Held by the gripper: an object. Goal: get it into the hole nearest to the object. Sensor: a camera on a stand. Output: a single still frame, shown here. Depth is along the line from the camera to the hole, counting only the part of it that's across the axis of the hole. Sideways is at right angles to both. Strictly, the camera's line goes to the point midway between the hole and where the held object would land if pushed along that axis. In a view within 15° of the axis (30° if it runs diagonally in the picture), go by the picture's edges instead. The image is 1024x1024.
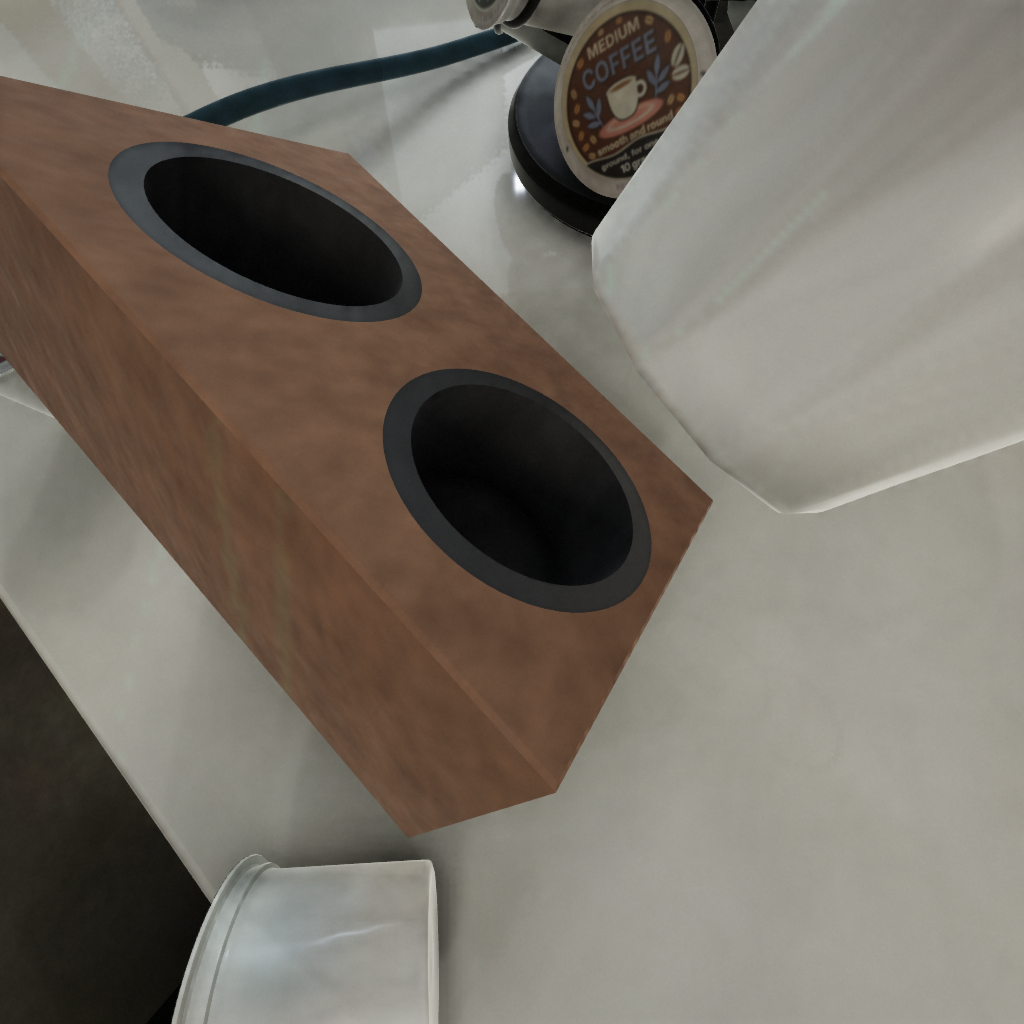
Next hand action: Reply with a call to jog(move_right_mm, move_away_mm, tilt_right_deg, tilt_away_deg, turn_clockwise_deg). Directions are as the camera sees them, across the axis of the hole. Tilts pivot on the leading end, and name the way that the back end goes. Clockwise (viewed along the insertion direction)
jog(-8.8, 12.3, -9, 0, 0)

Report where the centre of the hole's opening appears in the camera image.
(532, 473)

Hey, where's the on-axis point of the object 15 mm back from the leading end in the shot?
(856, 257)

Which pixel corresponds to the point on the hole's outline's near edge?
(465, 539)

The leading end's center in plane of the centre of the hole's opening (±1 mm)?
No

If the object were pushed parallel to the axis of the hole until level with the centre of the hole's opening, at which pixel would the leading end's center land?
(541, 541)

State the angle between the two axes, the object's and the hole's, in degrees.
9
